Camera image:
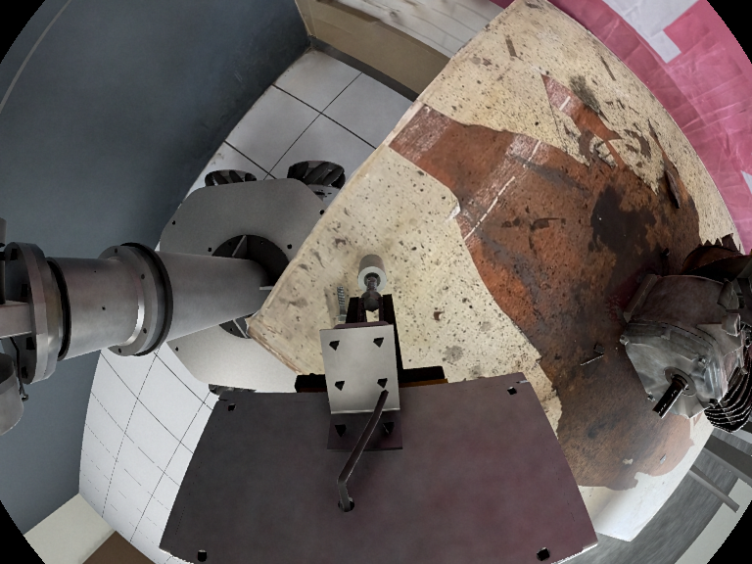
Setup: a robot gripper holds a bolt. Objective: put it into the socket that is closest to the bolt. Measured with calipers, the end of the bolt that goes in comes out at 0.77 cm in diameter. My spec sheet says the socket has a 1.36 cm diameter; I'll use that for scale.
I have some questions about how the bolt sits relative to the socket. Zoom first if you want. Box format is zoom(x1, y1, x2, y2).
zoom(320, 210, 420, 310)
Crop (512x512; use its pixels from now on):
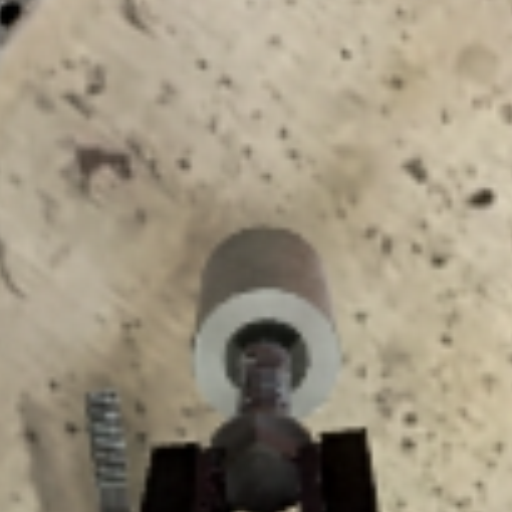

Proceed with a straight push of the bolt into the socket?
Not yet. Tilt the bolt's tail end 8° toward the viewer, pivoting on its leading end. Then guide it straight in.
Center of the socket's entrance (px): [266, 360]
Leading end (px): [265, 363]
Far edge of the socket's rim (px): [267, 400]
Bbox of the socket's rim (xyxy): [223, 318, 309, 400]
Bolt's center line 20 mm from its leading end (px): [263, 424]
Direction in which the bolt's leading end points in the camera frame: [0.00, -0.45, 0.90]

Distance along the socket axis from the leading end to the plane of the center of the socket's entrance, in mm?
Unclear from this far: about 0 to 22 mm. A closer look would settle it.
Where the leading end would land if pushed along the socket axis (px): [264, 358]
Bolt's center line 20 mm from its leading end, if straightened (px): [266, 406]
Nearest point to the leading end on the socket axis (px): [266, 365]
